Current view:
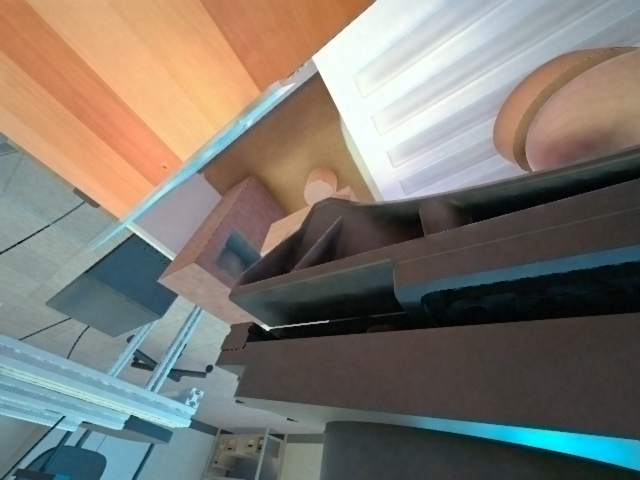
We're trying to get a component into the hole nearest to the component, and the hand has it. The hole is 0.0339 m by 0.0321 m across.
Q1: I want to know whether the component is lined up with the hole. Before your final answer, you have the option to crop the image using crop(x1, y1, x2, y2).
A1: crop(190, 220, 320, 350)
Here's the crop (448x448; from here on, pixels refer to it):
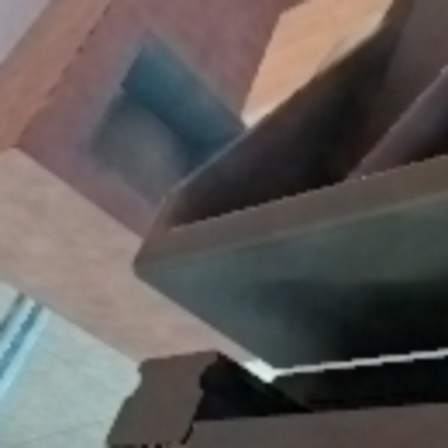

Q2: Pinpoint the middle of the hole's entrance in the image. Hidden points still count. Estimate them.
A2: (175, 136)

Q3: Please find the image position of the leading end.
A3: (307, 110)

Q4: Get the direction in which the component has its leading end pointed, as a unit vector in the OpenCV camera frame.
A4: [-0.85, 0.35, 0.38]

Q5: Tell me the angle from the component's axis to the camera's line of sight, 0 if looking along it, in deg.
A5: 56

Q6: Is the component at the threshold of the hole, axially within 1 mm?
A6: no

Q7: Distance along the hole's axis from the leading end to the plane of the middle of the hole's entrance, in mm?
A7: 32 mm

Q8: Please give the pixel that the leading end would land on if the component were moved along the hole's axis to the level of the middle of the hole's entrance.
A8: (191, 158)

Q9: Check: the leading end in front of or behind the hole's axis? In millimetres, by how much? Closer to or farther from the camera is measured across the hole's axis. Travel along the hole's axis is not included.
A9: 2 mm behind

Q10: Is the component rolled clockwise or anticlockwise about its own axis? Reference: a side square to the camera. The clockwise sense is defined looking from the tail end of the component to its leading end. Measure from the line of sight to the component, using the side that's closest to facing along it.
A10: anticlockwise
